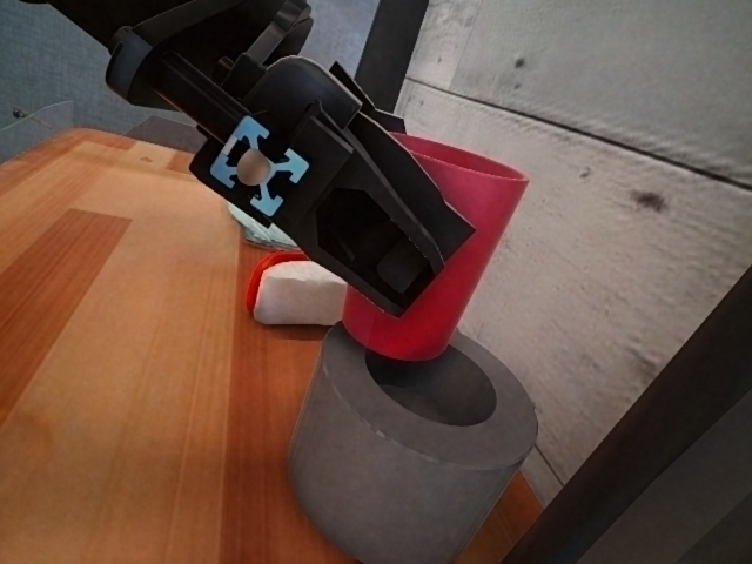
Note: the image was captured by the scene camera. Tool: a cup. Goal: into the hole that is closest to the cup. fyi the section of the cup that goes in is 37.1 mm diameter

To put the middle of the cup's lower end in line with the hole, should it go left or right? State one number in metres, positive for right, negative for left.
+0.016

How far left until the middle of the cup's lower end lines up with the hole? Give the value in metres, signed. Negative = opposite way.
-0.016

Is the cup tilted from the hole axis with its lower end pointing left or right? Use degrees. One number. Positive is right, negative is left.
+3

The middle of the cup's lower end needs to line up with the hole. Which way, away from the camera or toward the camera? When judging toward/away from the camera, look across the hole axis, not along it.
Toward

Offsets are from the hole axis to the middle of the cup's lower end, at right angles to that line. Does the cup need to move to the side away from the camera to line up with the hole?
No

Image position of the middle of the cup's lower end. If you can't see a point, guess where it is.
(394, 328)

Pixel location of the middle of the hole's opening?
(431, 372)

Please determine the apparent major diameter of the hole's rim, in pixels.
143 px

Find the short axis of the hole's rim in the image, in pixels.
77 px

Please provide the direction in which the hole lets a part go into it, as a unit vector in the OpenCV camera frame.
[-0.31, 0.86, 0.41]

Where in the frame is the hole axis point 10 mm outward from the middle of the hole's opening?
(443, 345)

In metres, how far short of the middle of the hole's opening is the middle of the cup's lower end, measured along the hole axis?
0.005 m

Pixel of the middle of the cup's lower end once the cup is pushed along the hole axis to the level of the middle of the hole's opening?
(389, 340)

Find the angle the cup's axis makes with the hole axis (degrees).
3 deg
